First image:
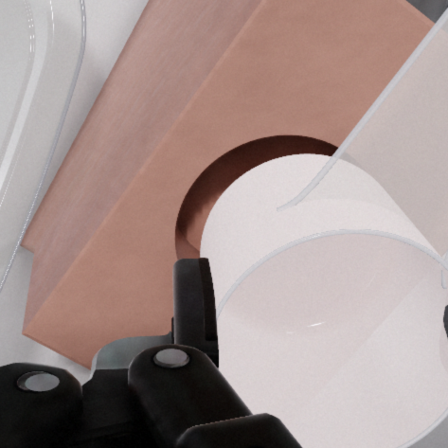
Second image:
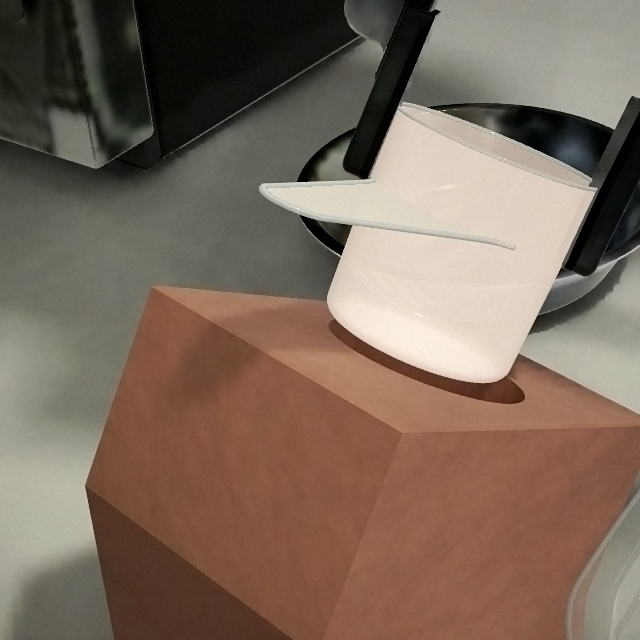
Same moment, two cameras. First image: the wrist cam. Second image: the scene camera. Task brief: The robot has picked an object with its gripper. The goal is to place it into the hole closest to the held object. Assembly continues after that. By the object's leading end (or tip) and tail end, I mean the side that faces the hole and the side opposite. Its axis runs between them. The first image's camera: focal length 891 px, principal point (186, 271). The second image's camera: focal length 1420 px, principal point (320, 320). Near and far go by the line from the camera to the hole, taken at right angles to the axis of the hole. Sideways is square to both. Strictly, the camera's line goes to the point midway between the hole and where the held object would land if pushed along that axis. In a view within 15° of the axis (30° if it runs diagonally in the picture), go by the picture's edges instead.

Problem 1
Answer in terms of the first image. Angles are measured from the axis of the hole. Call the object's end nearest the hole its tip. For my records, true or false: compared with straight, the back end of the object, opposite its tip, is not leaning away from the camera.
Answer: True
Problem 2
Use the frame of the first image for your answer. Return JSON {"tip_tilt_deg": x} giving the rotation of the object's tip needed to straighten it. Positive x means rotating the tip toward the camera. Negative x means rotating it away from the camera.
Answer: {"tip_tilt_deg": 3}
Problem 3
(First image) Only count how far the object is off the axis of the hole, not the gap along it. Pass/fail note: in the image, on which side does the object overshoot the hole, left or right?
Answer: Right
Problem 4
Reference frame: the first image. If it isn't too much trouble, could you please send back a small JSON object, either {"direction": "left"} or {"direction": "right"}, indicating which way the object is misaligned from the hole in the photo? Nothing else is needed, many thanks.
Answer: {"direction": "right"}
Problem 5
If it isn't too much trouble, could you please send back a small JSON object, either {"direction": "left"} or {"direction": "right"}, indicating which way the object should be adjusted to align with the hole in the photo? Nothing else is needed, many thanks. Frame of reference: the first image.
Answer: {"direction": "left"}
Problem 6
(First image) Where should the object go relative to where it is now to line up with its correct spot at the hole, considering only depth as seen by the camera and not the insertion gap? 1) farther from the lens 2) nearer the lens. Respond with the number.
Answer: 2
